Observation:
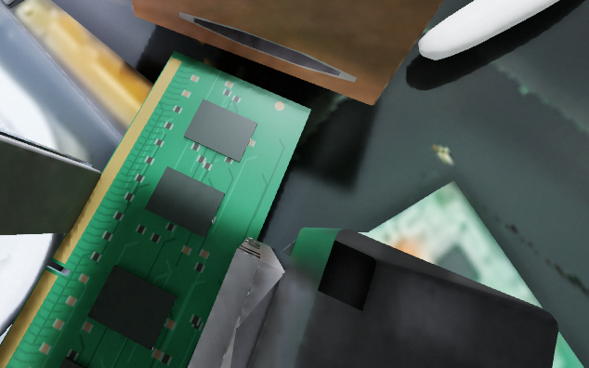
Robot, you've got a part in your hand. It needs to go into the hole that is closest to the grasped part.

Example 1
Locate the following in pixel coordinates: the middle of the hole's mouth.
(265, 46)
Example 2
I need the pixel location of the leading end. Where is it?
(241, 80)
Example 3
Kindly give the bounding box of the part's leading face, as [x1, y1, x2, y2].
[174, 50, 311, 110]
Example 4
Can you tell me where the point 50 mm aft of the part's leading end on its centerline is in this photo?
(104, 351)
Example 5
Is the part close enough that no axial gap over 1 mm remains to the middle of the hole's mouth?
No
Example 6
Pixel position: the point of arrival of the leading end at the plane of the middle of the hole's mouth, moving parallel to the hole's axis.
(252, 57)
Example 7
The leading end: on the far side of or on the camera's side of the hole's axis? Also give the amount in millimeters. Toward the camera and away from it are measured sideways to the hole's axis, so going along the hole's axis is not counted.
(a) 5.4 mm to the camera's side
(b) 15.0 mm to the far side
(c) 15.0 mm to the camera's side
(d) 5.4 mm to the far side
d
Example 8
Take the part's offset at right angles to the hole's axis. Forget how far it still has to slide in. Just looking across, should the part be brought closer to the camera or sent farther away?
closer
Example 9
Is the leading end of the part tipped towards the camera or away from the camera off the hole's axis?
Towards
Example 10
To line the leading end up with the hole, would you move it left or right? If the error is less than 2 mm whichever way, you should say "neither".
neither
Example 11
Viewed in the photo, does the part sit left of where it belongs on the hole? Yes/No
Yes
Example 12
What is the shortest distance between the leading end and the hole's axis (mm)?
5.5 mm
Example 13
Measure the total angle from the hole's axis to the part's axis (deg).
12 deg
